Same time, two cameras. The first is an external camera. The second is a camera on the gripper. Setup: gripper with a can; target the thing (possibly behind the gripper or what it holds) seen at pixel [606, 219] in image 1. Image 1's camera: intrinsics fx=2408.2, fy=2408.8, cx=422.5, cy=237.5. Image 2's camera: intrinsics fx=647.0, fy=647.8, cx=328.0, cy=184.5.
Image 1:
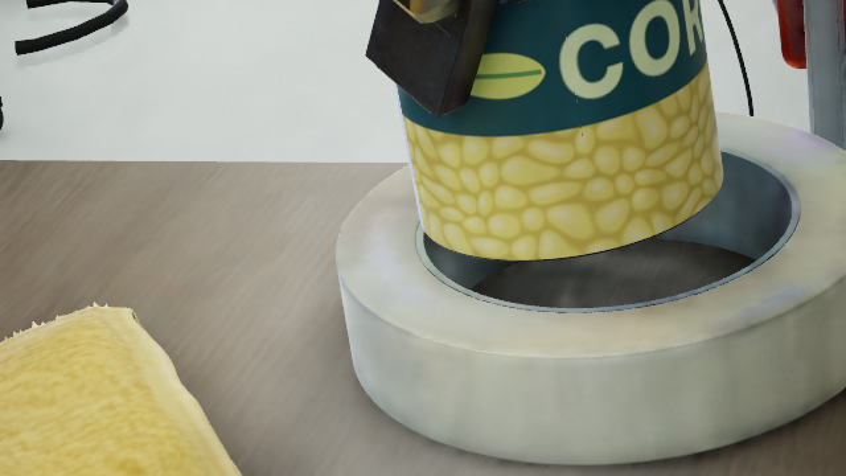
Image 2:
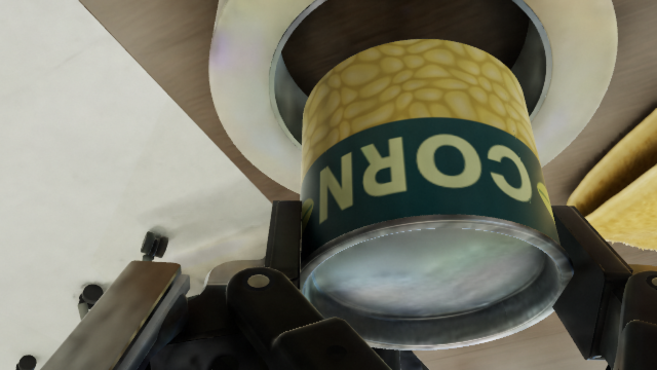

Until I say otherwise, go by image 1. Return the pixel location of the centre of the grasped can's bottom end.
(571, 196)
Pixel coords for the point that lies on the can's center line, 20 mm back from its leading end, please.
(556, 107)
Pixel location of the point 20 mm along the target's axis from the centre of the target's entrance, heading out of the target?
(597, 131)
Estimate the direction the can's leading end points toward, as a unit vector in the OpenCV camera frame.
[0.17, 0.90, 0.39]
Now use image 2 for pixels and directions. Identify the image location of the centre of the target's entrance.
(408, 92)
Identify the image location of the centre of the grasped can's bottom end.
(411, 122)
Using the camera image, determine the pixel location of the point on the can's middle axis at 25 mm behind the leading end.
(419, 191)
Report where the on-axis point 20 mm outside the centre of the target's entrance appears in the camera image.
(413, 142)
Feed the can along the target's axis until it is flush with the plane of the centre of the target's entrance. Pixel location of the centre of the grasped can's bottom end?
(410, 112)
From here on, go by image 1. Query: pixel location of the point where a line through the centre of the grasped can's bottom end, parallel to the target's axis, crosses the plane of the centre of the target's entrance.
(572, 213)
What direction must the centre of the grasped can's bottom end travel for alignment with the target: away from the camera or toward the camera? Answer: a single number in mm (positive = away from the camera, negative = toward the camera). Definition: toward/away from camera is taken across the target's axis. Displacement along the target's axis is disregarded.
-4.2
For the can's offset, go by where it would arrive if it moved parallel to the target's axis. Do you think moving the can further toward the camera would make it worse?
No
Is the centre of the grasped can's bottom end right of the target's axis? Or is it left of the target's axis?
Left
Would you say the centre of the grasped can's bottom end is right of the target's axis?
No
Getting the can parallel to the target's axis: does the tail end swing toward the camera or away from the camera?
Toward
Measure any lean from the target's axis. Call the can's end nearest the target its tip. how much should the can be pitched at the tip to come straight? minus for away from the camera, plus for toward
-2.6°
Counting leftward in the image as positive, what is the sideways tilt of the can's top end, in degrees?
3.1°
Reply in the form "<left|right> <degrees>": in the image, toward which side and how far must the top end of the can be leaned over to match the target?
right 3.1
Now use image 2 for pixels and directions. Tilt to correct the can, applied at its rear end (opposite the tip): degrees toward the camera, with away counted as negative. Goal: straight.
4.0°
